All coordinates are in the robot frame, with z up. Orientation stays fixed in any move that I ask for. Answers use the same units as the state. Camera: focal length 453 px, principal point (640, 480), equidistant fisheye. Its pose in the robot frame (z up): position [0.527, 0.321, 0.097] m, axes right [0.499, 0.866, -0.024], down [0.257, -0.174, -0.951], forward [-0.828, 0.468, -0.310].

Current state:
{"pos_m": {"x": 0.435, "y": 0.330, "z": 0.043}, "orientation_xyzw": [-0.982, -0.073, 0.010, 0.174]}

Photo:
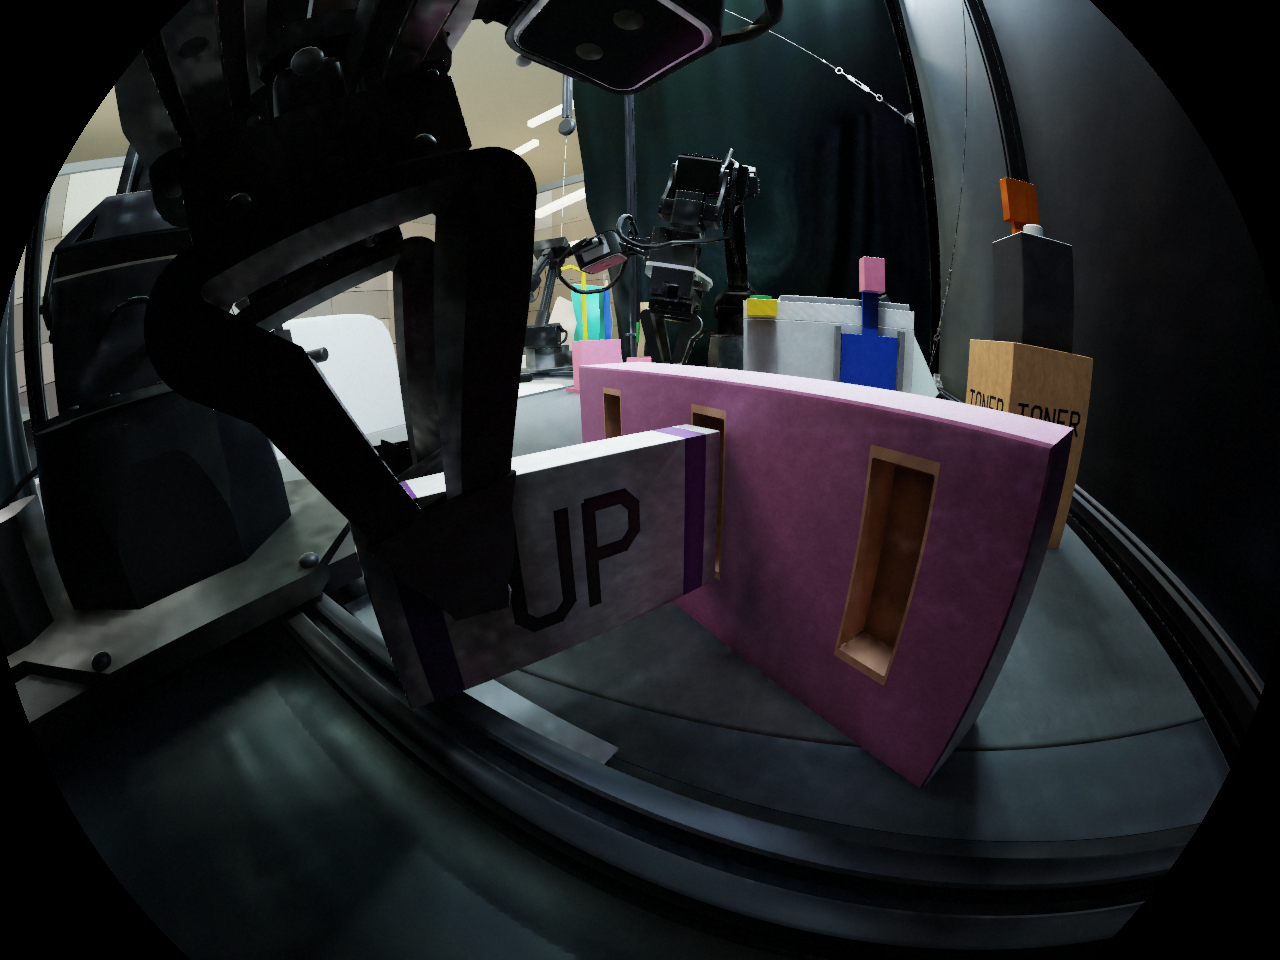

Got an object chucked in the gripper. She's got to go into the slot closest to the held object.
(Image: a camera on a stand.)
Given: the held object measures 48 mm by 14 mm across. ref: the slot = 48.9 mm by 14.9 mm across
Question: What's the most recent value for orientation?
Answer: [-0.982, -0.073, 0.010, 0.174]
